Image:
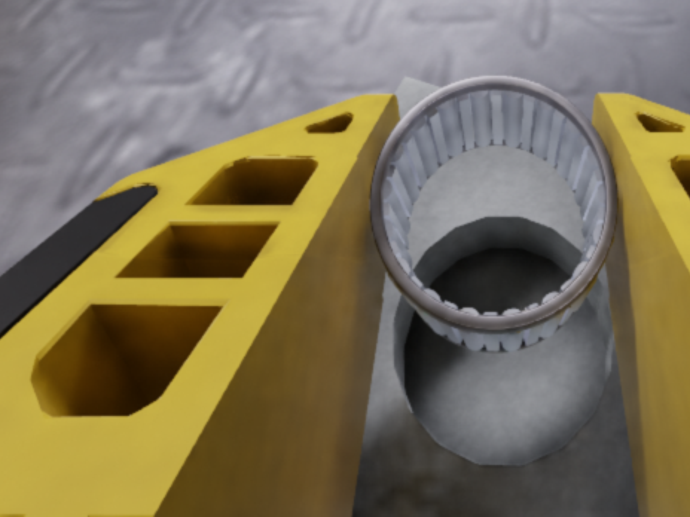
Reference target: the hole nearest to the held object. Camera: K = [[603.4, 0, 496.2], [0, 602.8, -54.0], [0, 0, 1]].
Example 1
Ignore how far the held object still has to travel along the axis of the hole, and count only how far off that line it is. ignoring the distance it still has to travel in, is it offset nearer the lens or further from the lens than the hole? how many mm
further from the lens, 7.5 mm
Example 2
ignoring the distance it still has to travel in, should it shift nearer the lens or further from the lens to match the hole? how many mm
nearer the lens, 7.5 mm
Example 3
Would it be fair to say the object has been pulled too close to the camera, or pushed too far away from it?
pushed
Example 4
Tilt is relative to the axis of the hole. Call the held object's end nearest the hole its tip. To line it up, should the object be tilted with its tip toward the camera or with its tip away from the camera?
Tilt it 9.7° with its tip toward the camera.
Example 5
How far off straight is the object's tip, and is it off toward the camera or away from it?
9.7°, away from the camera
